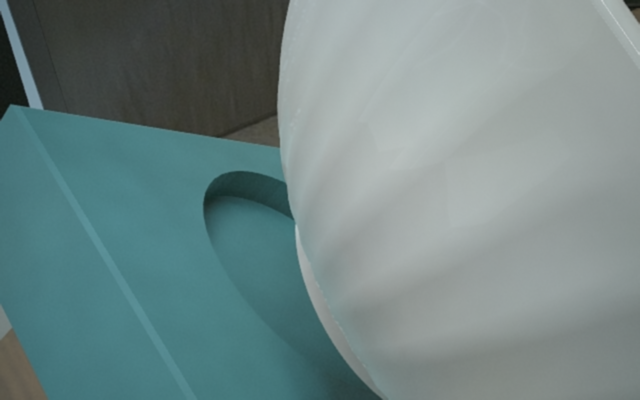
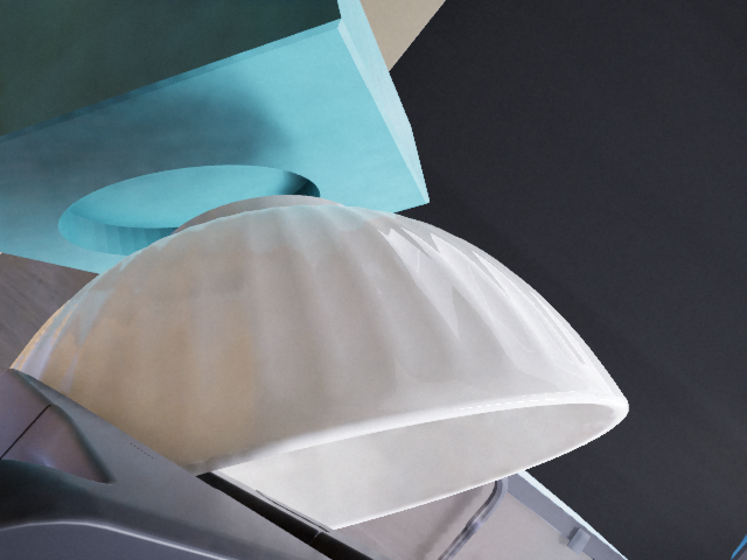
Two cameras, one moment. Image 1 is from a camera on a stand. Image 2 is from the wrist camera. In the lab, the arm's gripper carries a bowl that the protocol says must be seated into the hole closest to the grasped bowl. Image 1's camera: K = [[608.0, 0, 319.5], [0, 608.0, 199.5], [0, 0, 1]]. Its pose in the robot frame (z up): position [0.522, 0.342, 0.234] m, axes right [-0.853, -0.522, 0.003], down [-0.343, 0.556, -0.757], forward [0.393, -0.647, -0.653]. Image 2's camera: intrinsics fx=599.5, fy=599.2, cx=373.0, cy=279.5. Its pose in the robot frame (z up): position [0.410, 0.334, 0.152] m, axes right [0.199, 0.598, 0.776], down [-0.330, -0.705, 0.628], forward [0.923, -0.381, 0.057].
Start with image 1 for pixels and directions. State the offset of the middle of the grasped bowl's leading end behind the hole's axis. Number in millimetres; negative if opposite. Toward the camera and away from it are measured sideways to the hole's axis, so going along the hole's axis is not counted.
-33.2

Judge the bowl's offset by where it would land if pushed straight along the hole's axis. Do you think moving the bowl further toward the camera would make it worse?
Yes

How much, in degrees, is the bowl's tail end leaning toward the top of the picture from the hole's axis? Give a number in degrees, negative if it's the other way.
-12

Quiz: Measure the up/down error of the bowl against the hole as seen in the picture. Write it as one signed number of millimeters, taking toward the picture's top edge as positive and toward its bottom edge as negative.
-14.4 mm

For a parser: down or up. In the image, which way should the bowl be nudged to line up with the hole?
up

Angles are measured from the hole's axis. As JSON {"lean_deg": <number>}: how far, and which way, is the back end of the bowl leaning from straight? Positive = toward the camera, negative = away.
{"lean_deg": 9}
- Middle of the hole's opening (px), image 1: (322, 270)
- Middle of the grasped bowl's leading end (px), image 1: (391, 286)
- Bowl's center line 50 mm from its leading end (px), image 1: (612, 164)
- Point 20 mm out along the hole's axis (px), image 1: (369, 222)
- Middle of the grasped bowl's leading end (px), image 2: (265, 257)
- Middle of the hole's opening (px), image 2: (197, 217)
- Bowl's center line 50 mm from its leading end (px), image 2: (301, 442)
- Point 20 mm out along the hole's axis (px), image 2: (208, 277)
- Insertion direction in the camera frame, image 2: [-0.22, -0.96, 0.18]
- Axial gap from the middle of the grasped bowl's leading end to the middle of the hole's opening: 24.9 mm
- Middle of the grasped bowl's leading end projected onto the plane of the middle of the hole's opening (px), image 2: (249, 171)
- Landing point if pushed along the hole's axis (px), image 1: (318, 356)
